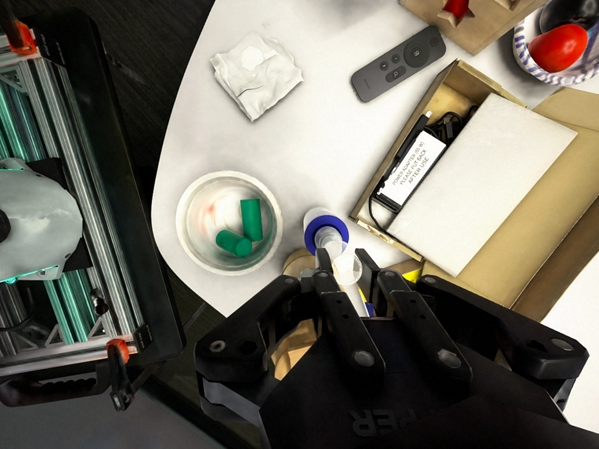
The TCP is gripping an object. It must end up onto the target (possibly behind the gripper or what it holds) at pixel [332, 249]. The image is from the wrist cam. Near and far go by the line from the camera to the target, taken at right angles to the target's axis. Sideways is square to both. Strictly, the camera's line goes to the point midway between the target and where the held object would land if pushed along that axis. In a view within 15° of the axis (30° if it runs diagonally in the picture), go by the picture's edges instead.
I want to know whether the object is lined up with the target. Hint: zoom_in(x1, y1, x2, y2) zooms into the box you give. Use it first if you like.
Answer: zoom_in(280, 210, 380, 310)
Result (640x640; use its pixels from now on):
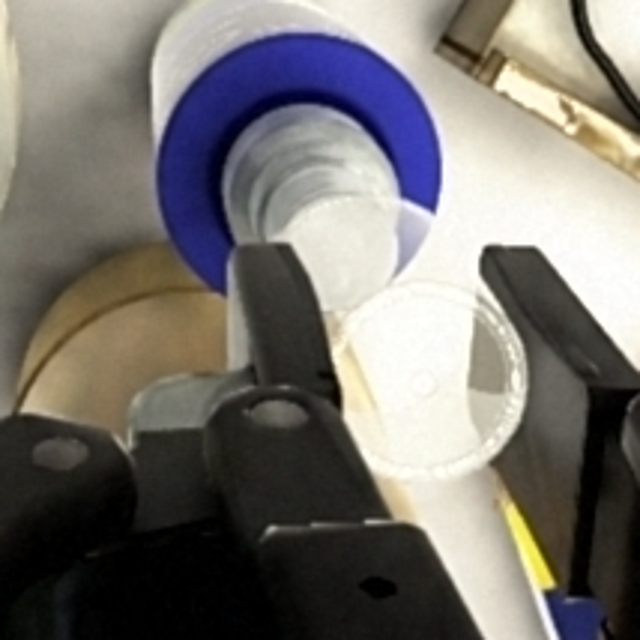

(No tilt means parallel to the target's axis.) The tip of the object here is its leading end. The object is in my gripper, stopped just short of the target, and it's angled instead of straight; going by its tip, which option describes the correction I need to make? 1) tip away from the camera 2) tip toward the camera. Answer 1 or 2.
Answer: 2

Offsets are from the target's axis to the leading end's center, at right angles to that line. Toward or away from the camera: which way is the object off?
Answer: Toward the camera

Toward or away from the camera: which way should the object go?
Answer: Away from the camera

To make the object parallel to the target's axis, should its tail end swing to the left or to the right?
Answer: Left

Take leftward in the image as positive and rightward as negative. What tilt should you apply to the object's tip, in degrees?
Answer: -3°
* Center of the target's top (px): x=337, y=252
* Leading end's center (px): x=363, y=305
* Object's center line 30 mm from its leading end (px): x=417, y=375
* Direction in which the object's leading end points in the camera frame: [-0.02, -0.10, 0.99]
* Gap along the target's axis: 32 mm
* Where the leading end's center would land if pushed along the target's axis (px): x=331, y=240
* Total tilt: 4°
